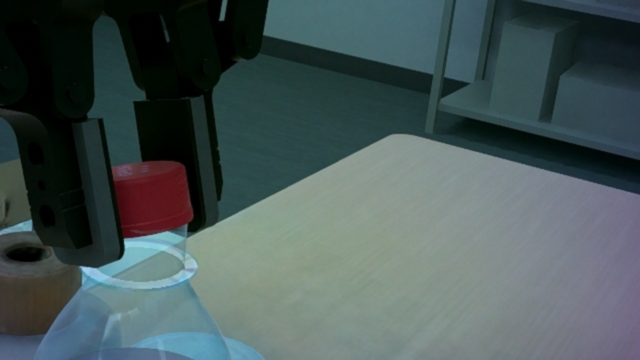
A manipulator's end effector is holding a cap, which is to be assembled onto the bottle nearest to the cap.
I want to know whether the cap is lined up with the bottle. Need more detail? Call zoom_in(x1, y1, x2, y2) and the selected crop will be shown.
zoom_in(50, 110, 300, 360)
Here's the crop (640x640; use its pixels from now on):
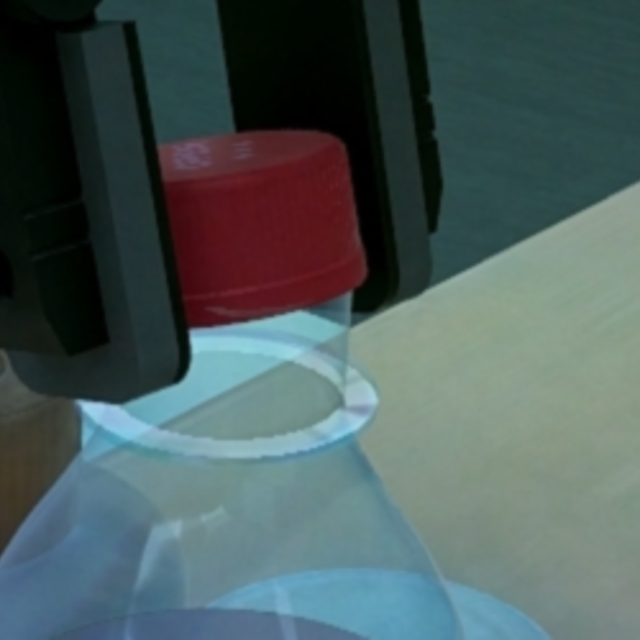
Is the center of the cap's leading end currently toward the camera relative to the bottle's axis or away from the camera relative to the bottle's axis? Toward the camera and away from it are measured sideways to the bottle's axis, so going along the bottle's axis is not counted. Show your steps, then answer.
Leading end at (231, 293), bottle at (228, 386)
Gap along the axis ≈ 10.1 mm
Pushed straight on, it lands at (227, 379)
Its miss has a component of 6.7 px away from the camera
Scale that way ≈ 4.1 px/mm
Offset = 6.7 / 4.1 = 1.6 mm
Final answer: away
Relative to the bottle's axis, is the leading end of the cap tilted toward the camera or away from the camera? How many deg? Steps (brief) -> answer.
If it were straight, the cap would be seen about 66° from end-on
It's seen about 77° from end-on
Its top leans 77 - 66 = 11° away from the camera, so its leading end points toward the camera
Final answer: 11° toward
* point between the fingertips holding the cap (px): (221, 278)
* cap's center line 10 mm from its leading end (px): (217, 201)
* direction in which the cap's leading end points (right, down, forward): [0.11, 0.97, 0.20]
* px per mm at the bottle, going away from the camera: 4.1
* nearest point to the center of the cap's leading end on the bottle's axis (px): (232, 299)
